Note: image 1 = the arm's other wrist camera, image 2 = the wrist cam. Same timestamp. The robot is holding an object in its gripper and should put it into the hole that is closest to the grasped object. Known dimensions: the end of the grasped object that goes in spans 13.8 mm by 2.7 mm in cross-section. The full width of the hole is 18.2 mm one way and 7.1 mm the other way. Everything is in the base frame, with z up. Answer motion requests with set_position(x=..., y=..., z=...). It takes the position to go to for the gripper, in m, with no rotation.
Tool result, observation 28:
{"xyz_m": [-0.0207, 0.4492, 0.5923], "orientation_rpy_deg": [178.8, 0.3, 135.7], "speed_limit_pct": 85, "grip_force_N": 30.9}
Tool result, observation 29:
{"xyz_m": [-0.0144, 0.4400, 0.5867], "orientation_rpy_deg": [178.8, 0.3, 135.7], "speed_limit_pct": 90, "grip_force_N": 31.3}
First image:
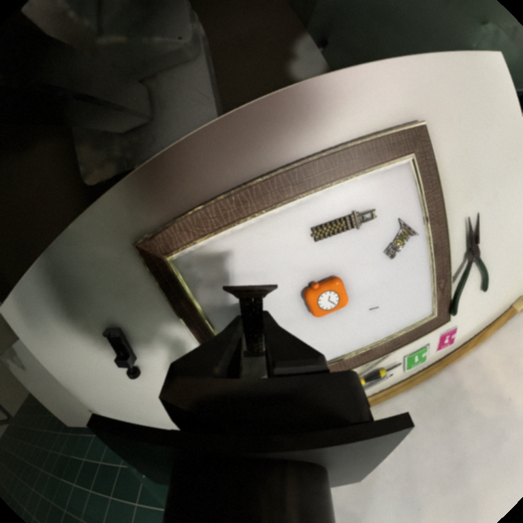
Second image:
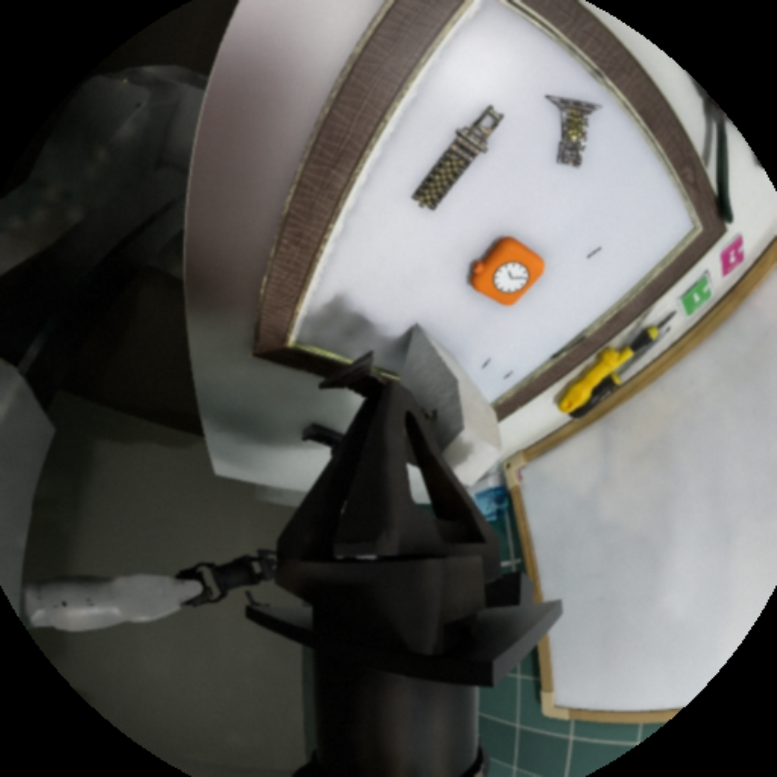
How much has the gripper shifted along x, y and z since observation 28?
[0.0063, -0.0092, -0.0056]
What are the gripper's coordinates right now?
[-0.0144, 0.4400, 0.5867]
